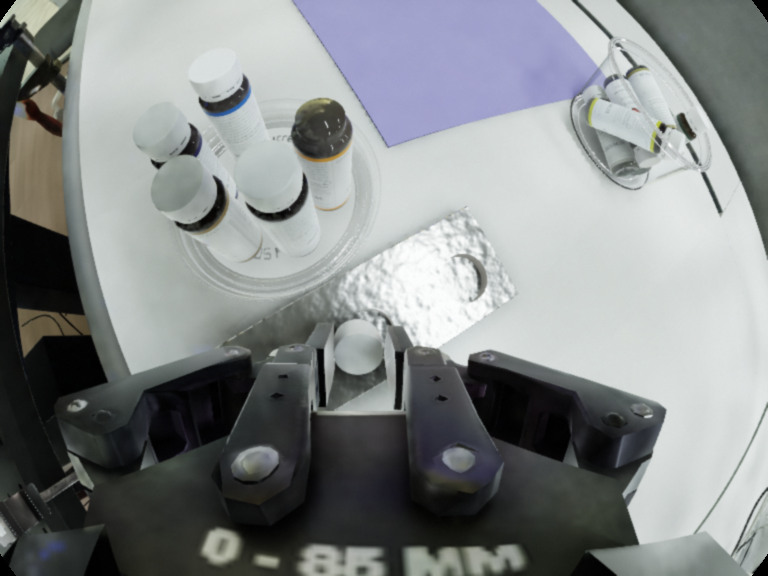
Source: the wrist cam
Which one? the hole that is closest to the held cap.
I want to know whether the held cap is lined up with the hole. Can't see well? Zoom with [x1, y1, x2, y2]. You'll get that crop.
[270, 290, 430, 450]
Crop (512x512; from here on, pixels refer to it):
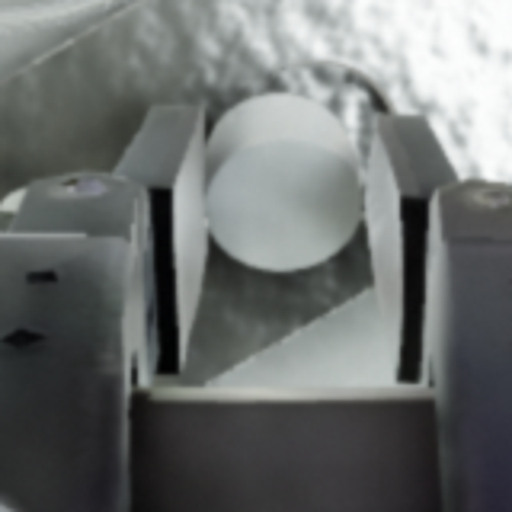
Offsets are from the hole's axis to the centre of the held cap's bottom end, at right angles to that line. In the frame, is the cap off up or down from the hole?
down
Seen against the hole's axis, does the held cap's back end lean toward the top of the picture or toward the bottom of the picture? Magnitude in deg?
Down, 28°
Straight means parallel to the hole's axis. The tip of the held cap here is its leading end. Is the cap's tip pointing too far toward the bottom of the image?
No
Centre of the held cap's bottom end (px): (277, 157)
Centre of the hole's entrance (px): (319, 145)
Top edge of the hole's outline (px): (319, 59)
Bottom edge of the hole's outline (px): (319, 231)
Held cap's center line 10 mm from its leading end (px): (282, 194)
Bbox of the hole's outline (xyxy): [233, 60, 404, 231]
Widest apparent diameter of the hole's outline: 172 px
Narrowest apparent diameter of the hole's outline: 170 px
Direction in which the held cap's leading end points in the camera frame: [-0.14, -0.36, 0.92]
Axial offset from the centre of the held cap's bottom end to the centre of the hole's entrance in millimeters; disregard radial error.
Hard to tell from nearly end-on: probably 0 to 10 mm. A side view would help.
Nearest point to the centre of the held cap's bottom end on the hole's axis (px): (322, 147)
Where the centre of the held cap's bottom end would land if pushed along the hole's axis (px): (276, 155)
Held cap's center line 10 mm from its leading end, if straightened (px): (279, 159)
